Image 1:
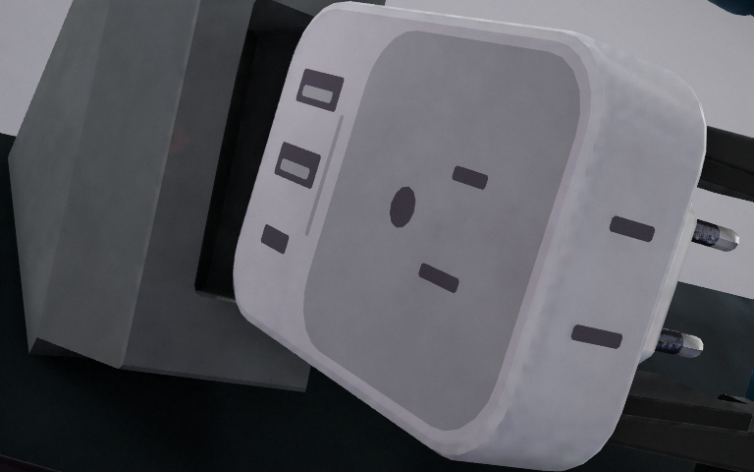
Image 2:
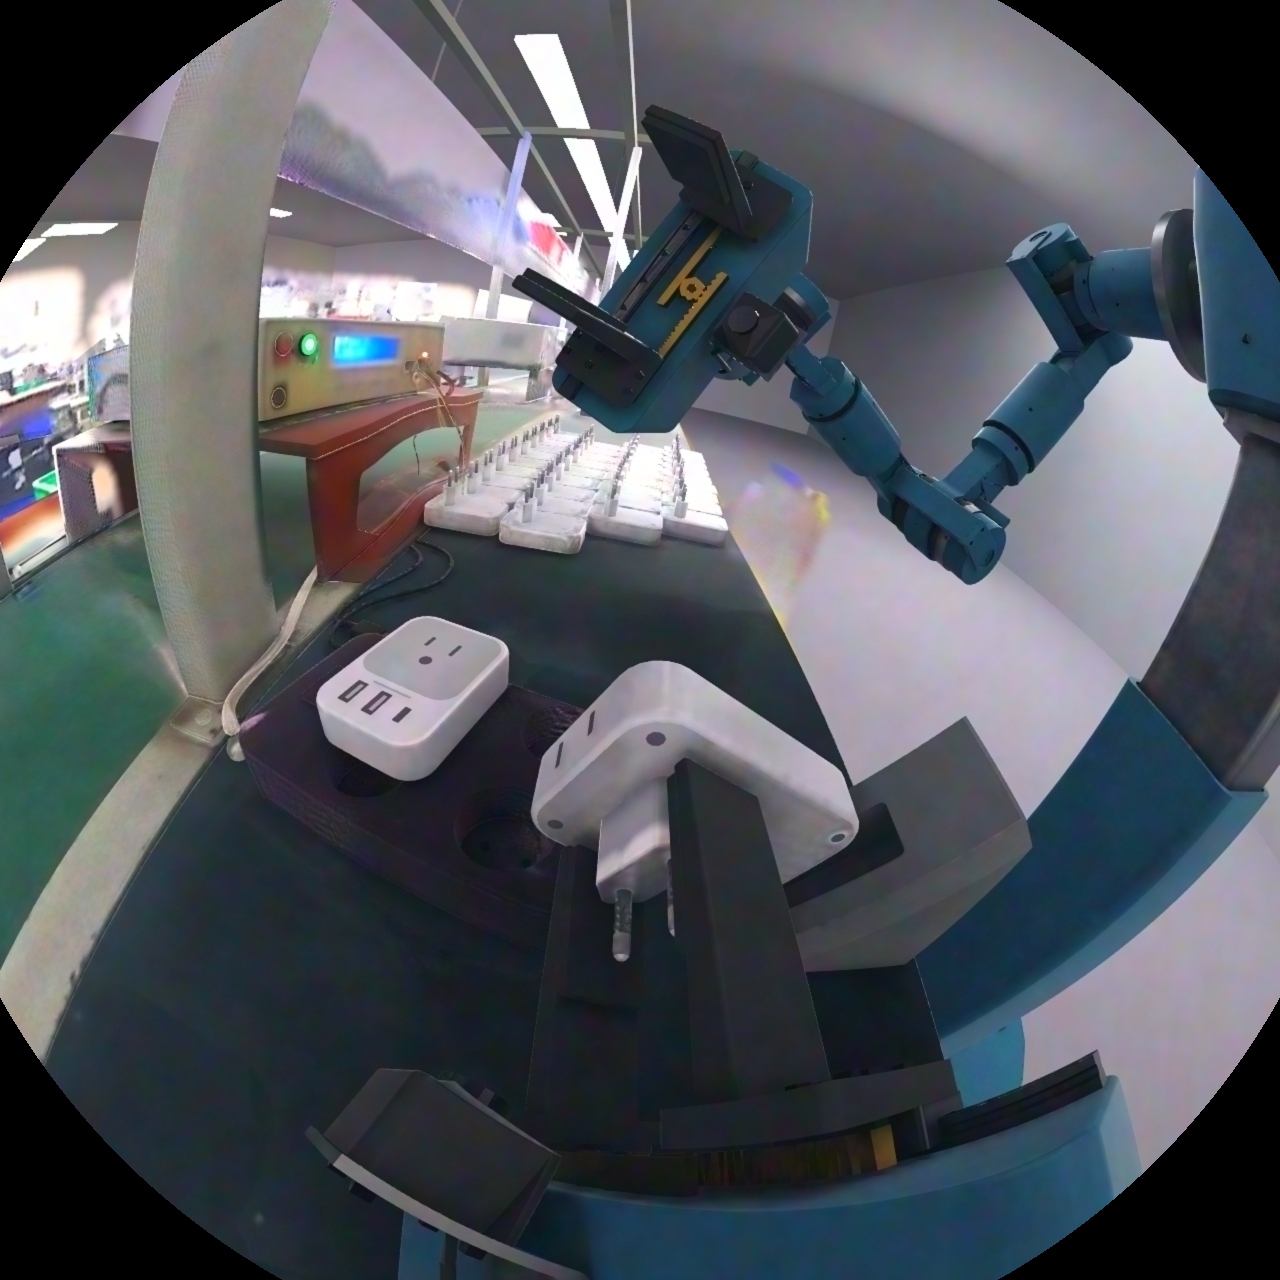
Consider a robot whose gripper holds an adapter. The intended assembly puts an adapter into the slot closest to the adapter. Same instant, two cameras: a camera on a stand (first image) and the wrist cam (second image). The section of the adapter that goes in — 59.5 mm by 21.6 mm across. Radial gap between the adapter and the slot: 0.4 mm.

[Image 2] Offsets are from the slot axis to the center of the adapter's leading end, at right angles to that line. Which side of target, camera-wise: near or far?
Far.
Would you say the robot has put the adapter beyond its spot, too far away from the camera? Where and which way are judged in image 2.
Yes
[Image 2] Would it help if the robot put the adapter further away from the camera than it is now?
No
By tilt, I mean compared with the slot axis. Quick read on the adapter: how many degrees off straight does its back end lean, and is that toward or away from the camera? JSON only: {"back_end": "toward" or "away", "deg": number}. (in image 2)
{"back_end": "away", "deg": 11}
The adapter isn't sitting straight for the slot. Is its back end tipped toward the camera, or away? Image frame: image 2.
Away
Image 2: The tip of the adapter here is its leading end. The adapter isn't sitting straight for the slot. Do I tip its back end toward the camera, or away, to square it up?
Toward
